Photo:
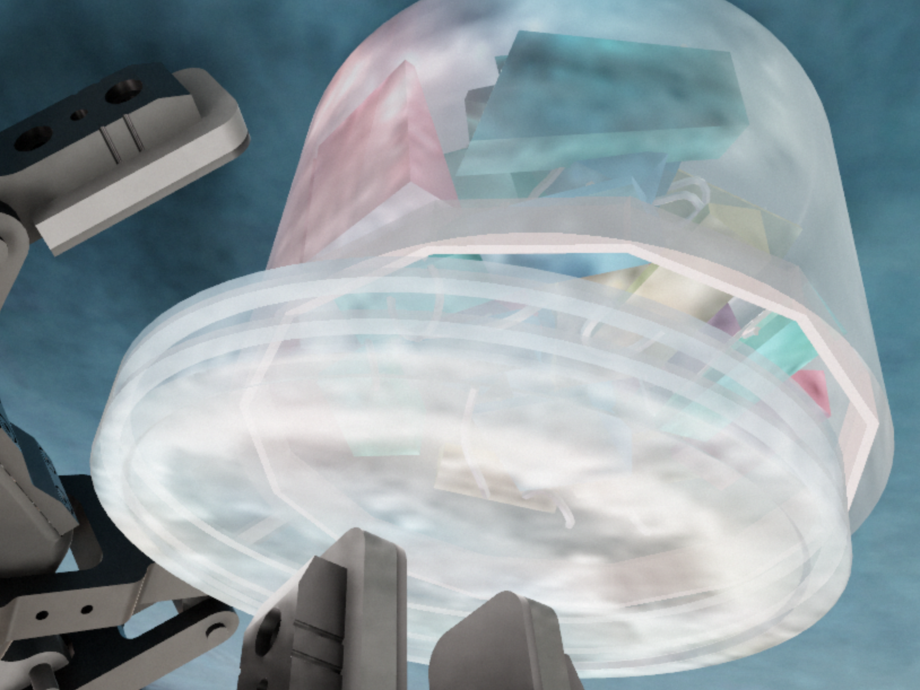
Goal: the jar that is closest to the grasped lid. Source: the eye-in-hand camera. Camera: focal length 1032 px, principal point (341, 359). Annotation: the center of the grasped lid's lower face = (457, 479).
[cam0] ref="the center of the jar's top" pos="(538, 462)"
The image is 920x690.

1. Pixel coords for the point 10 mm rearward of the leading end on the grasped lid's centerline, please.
(448, 542)
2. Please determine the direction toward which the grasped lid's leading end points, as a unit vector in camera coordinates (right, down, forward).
[0.18, -0.83, 0.53]
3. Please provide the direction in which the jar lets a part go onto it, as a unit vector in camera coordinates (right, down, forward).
[0.17, -0.76, 0.63]
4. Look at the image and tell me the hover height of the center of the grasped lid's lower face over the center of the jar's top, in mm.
8.9 mm
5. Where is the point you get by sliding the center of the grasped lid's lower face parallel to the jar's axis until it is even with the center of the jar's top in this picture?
(463, 430)
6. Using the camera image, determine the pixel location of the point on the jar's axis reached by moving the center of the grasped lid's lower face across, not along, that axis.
(535, 511)
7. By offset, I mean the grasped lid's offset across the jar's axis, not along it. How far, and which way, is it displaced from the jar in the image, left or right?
11.7 mm left
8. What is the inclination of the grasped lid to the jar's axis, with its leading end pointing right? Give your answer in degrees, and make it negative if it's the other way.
1
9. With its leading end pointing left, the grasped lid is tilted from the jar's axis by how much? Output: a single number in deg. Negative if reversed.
-1
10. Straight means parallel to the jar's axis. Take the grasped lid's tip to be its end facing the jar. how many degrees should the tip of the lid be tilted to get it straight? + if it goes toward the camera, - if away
-7°
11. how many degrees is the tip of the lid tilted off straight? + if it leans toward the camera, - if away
+7°
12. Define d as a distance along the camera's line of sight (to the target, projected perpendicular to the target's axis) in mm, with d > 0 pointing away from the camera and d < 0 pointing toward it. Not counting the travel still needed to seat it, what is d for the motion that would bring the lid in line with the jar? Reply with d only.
6.4
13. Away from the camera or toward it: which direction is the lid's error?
Toward the camera.
